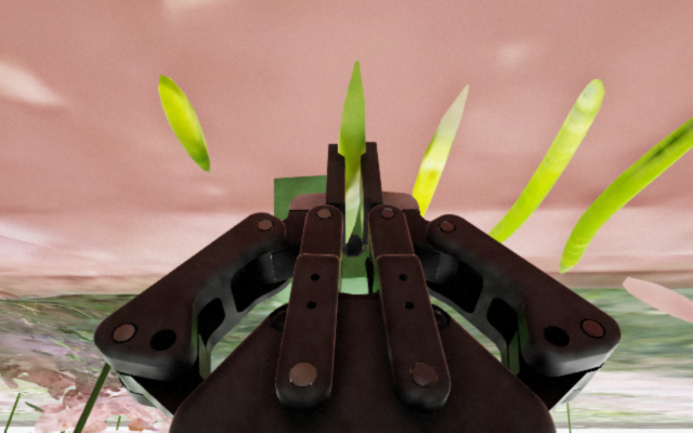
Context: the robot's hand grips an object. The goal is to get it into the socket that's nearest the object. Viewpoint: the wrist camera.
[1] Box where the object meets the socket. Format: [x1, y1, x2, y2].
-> [300, 170, 410, 280]
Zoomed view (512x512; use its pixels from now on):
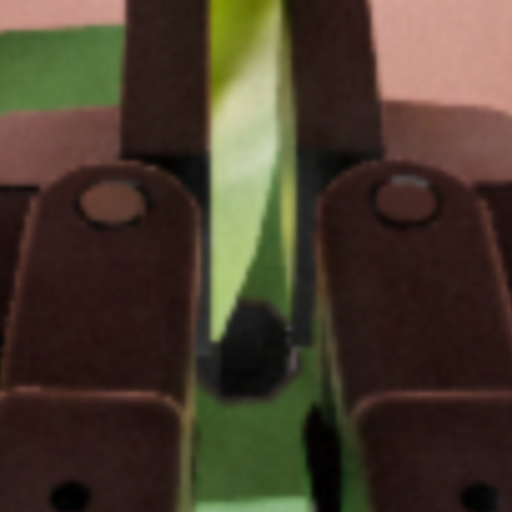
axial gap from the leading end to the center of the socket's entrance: 1.9 mm
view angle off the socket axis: 25 degrees
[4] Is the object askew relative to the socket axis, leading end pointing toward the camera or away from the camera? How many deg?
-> toward, 12 degrees
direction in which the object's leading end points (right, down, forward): [-0.03, 0.65, 0.76]
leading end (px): [213, 338]
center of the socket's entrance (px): [241, 350]
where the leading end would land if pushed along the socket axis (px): [213, 346]
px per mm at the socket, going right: 9.3
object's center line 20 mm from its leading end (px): [220, 216]
